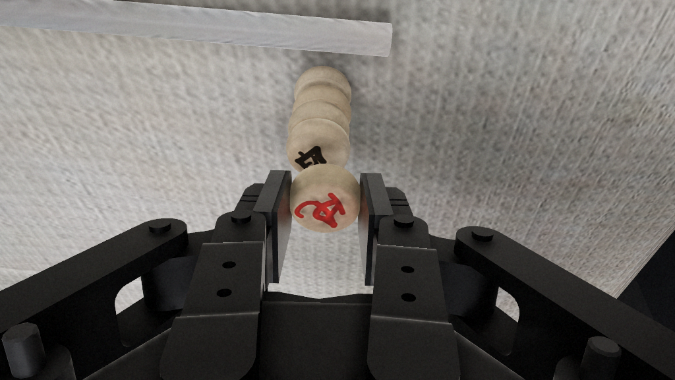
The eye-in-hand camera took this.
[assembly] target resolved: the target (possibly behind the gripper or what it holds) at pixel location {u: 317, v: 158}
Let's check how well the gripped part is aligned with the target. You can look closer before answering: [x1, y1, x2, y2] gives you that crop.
[240, 80, 380, 220]
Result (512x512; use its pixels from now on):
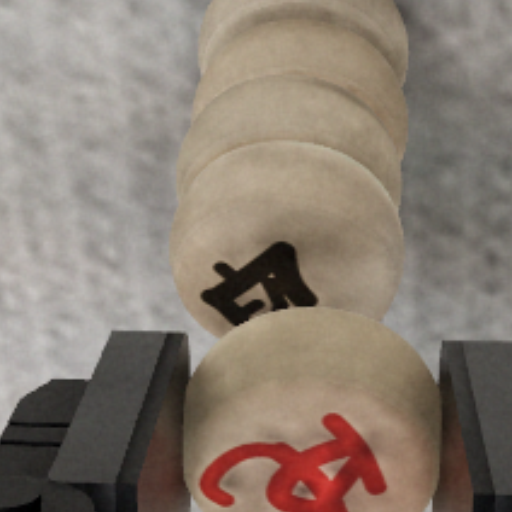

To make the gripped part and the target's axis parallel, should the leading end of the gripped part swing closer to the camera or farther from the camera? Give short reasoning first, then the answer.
Leading end at [314, 397]
10 mm back along its center line: [311, 468]
If it were straight, that would be at [308, 478]
The difference has a component of 9.9 px closer to the camera
At about 6.81 px/mm, that's 9.9 / 6.81 = 1.5 mm
Its rear end leans asin(1.5 / 10) = 9° that way, so its leading end points farther from the camera
Answer: closer

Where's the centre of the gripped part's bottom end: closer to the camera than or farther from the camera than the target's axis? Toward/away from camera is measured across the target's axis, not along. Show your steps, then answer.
Leading end at [314, 397], target at [283, 289]
Gap along the axis ≈ 19.3 mm
Pushed straight on, it lands at [324, 257]
Its miss has a component of 34.9 px closer to the camera
Scale that way ≈ 6.82 px/mm
Offset = 34.9 / 6.82 = 5.1 mm
Answer: closer
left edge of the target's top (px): [172, 279]
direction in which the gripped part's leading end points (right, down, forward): [0.01, -0.65, 0.76]
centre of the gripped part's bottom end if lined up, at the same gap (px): [270, 428]
